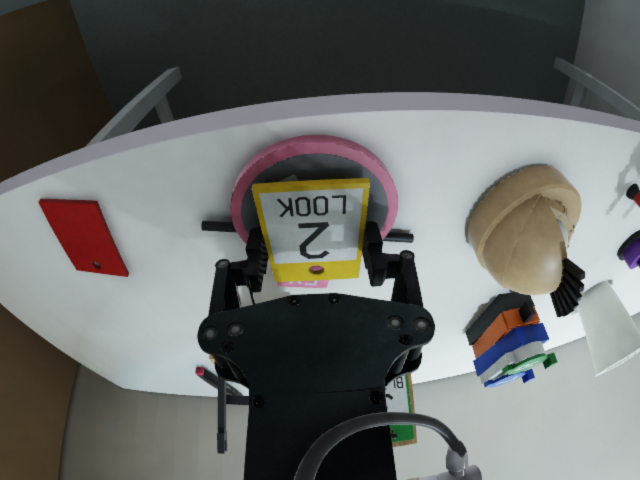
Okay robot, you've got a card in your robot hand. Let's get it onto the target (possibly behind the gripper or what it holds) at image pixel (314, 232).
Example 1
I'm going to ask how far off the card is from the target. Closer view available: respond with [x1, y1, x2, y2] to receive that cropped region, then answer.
[130, 60, 430, 360]
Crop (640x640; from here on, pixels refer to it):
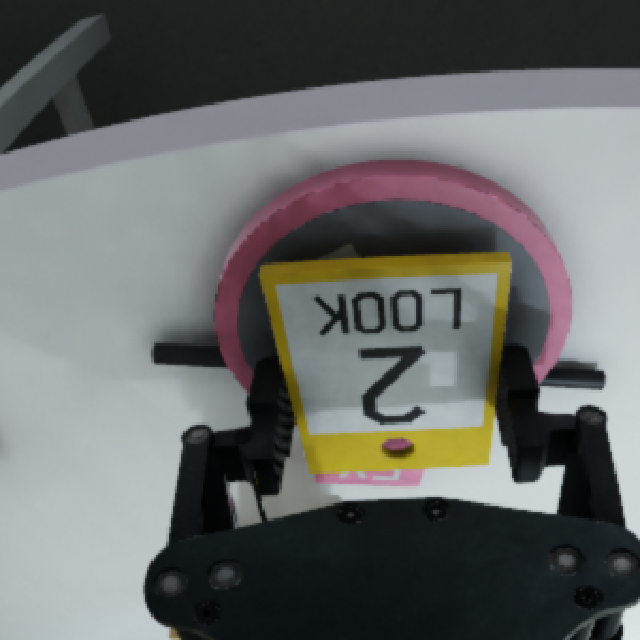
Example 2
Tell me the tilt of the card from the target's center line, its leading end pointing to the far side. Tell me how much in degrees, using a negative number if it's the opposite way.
-1
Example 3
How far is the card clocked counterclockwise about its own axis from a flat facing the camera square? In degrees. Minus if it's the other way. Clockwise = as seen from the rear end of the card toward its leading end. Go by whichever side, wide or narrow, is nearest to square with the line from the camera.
1
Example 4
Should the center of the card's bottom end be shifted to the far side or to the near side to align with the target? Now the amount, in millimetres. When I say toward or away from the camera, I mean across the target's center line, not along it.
6.1 mm to the far side
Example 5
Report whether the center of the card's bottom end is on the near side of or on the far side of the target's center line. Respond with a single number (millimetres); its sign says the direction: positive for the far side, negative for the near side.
-6.1
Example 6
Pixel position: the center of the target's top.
(392,367)
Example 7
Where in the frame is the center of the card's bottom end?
(392,375)
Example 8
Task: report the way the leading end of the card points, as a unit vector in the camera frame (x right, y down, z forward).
[-0.04, -0.75, 0.66]
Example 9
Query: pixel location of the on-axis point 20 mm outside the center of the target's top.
(396,424)
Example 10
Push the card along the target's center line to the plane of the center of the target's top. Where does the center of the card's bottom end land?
(391,352)
